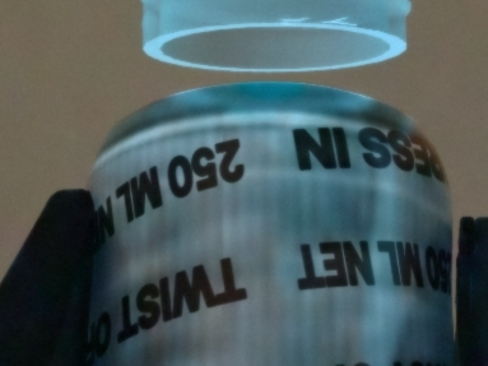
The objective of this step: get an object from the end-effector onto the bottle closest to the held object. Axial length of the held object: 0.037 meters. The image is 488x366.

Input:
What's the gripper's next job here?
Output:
Tilt the object's rear end 16 deg farther from the camera, pivoting on its leading end. Shift the object 0.08 cm right and 0.74 cm closer to the camera. Then slide it straight on.
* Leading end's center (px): (267, 150)
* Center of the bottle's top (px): (274, 49)
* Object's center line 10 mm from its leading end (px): (267, 255)
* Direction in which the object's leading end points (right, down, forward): [0.01, -0.83, 0.55]
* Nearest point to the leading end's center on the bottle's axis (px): (276, 139)
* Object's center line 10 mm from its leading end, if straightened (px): (268, 261)
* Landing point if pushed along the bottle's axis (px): (266, 64)
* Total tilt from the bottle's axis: 16 deg
